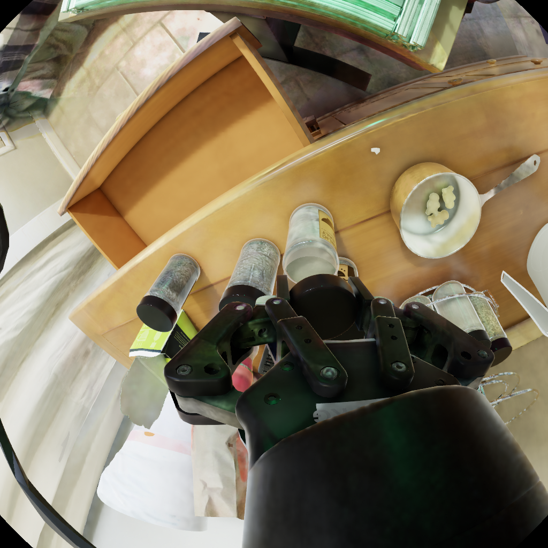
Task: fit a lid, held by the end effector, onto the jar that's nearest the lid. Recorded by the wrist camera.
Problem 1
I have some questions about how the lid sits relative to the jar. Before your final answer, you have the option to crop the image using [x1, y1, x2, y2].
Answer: [260, 230, 390, 360]
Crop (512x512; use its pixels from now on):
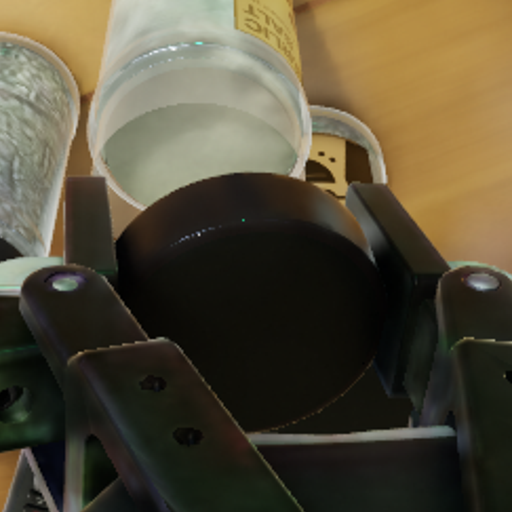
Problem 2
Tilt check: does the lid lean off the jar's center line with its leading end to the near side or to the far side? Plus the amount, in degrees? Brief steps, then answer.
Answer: Leading end at [237, 287]
10 mm back along its center line: [246, 327]
If it were straight, that would be at [237, 332]
The difference has a component of 4.6 px to the near side
At about 4.3 px/mm, that's 4.6 / 4.3 = 1.1 mm
Its back end leans asin(1.1 / 10) = 6° that way, so its leading end points to the far side
Answer: Far side, 6°
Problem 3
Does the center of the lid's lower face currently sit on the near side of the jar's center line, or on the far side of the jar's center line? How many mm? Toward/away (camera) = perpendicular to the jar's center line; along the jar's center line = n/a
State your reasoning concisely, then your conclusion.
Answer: Leading end at [237, 287], jar at [198, 148]
Gap along the axis ≈ 38.5 mm
Pushed straight on, it lands at [235, 143]
Its miss has a component of 4.6 px to the near side
Scale that way ≈ 4.13 px/mm
Offset = 4.6 / 4.13 = 1.1 mm
Answer: Near side, 1.1 mm
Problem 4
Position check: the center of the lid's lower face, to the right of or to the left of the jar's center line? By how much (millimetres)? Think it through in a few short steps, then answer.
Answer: Leading end at [237, 287], jar at [198, 148]
Gap along the axis ≈ 38.5 mm
Pushed straight on, it lands at [235, 143]
Its miss has a component of 36.4 px right
Scale that way ≈ 5.17 px/mm
Offset = 36.4 / 5.17 = 7.0 mm
Answer: Right, 7.0 mm
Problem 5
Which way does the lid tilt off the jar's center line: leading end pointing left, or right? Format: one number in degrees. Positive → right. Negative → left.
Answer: -8
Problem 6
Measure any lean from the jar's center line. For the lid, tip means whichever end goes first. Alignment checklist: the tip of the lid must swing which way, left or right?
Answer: right
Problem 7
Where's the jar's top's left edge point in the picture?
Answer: [102, 147]
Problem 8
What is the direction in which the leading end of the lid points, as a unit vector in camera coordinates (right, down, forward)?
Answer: [0.00, -0.54, 0.84]
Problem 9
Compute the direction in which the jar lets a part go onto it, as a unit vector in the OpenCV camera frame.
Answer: [0.13, -0.63, 0.77]
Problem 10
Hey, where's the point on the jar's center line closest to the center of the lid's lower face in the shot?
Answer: [194, 291]
